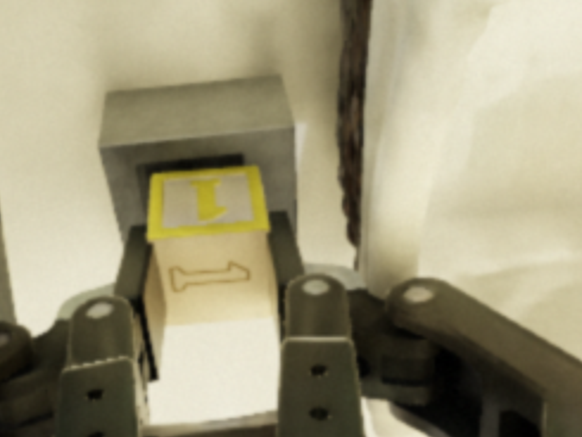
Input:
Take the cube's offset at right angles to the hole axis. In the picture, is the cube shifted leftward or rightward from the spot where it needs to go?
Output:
It's shifted rightward.
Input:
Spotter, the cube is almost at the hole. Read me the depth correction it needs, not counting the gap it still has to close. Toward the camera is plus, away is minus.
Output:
+2 mm
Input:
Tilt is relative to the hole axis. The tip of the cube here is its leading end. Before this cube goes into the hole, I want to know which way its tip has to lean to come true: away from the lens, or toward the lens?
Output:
Toward the lens
